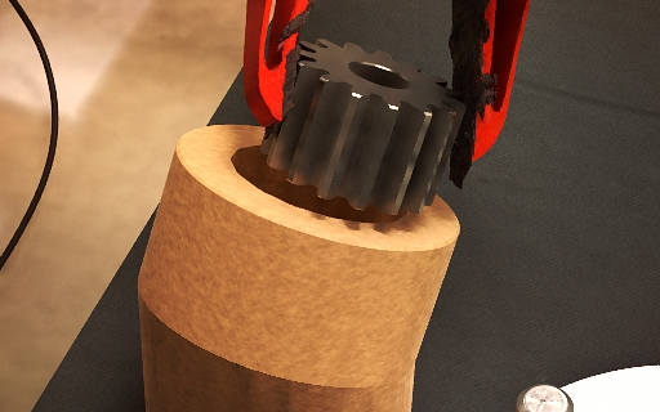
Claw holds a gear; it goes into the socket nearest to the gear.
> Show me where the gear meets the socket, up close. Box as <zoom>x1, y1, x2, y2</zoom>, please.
<zoom>130, 0, 470, 340</zoom>
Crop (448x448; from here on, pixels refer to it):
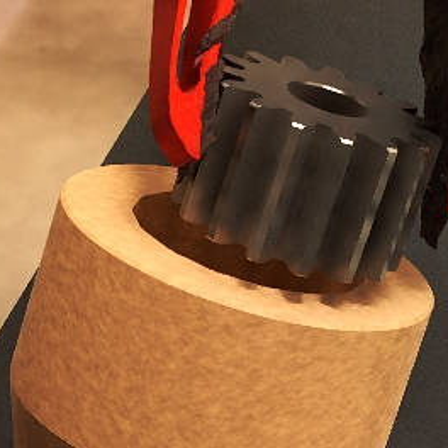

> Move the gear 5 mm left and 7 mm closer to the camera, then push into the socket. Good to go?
No. That move goes the wrong way. Move the gear 5 mm left and 7 mm farther from the camera. Then slide it straight in.

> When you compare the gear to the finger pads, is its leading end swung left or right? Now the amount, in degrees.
0 deg

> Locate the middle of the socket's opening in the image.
(249, 241)

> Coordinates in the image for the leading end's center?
(284, 230)

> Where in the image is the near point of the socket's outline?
(236, 278)

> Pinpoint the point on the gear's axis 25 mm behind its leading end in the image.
(327, 102)

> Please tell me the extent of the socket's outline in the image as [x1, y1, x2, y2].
[132, 192, 364, 294]

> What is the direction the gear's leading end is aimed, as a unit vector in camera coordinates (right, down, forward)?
[-0.30, 0.89, 0.34]

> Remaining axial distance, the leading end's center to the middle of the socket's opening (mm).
6 mm

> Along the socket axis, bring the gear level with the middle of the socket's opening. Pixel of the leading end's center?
(274, 261)

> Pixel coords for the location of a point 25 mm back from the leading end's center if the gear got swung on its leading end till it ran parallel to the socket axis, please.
(326, 100)
